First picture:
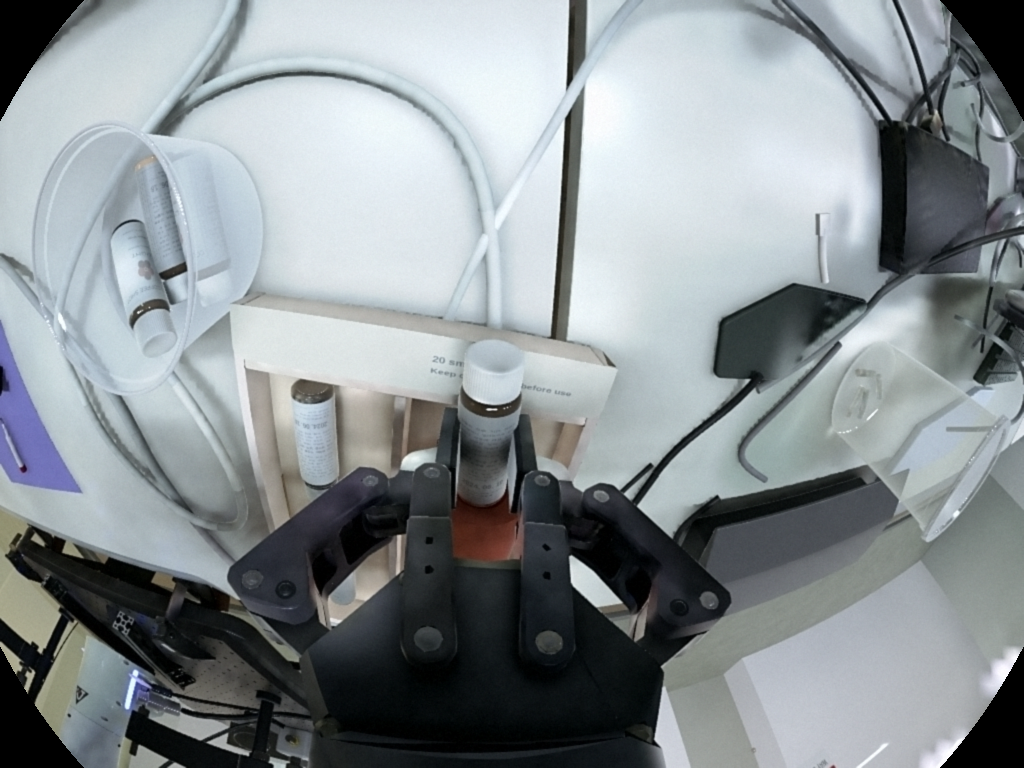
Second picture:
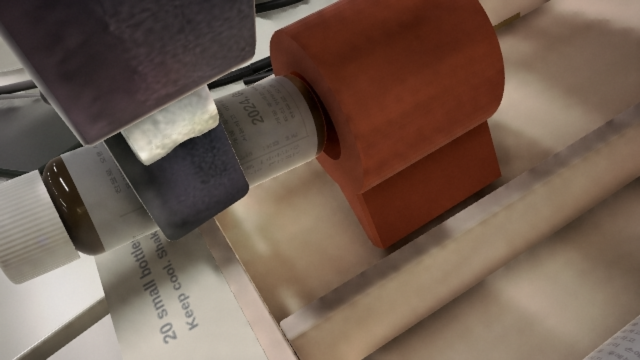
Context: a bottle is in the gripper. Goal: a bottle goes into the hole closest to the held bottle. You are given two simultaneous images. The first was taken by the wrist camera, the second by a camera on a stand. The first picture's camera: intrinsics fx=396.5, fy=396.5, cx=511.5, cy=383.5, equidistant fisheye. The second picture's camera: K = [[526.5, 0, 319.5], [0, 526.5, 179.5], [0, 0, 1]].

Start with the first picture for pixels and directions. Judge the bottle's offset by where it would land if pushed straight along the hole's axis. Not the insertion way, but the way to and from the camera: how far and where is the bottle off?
2.3 mm too close to the camera

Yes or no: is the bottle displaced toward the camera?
Yes

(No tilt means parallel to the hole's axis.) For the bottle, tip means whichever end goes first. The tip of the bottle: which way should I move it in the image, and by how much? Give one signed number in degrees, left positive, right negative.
4°

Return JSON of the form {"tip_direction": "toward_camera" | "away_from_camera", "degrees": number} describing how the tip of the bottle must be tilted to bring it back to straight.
{"tip_direction": "toward_camera", "degrees": 11}
